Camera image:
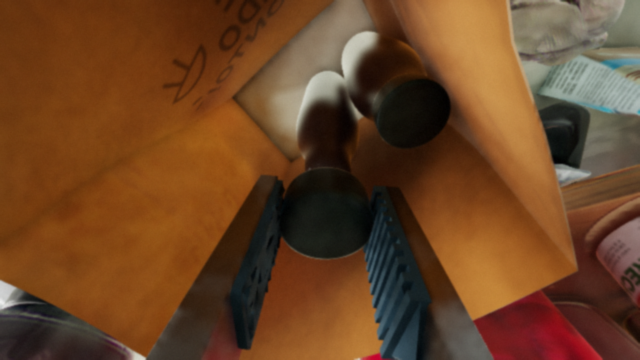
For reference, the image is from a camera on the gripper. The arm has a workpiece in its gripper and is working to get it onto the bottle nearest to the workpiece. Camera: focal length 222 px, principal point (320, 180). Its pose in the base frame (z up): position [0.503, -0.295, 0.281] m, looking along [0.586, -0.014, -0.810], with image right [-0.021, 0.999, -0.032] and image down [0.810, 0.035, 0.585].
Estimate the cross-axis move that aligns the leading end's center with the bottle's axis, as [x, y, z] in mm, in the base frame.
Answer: [13.9, 1.0, 0.0]
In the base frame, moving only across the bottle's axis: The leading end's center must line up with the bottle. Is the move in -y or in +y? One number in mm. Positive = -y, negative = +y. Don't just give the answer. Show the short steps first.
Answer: Move right ≈ 0.6 mm, along [-0.03, 1.00, 0.00]
Move away from the camera ≈ 13.9 mm, along [1.00, 0.03, 0.00]
y: 0.6 × 1.0 + 13.9 × 0.03 = 1.0 mm
Answer: -1.0
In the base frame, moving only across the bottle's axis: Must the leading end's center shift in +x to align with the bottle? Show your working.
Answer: Move right ≈ 0.6 mm, along [-0.03, 1.00, 0.00]
Move away from the camera ≈ 13.9 mm, along [1.00, 0.03, 0.00]
x: 0.6 × -0.03 + 13.9 × 1.0 = 13.9 mm
Answer: yes
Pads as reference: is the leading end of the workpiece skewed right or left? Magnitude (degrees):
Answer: 2° left
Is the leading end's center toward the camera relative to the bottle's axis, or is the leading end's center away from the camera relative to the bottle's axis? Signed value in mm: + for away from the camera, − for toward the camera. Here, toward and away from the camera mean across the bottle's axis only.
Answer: -13.9
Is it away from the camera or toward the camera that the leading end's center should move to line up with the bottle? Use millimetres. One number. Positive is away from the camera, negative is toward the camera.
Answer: 13.9
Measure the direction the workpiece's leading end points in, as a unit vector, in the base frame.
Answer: [0.02, -0.02, -1.00]
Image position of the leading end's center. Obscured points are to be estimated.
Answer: (326, 201)
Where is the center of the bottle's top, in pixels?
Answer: (327, 179)
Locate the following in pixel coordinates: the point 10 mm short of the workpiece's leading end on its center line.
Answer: (326, 220)
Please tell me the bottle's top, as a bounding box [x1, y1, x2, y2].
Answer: [308, 162, 347, 194]
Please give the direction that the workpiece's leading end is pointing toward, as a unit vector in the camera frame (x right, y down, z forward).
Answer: [0.01, -0.57, 0.82]
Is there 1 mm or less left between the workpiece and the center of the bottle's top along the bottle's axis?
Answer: no
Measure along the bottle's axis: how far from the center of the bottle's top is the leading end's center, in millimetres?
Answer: 33.9 mm
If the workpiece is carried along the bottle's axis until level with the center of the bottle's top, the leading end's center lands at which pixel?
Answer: (326, 157)
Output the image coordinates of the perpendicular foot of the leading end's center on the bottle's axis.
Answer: (327, 226)
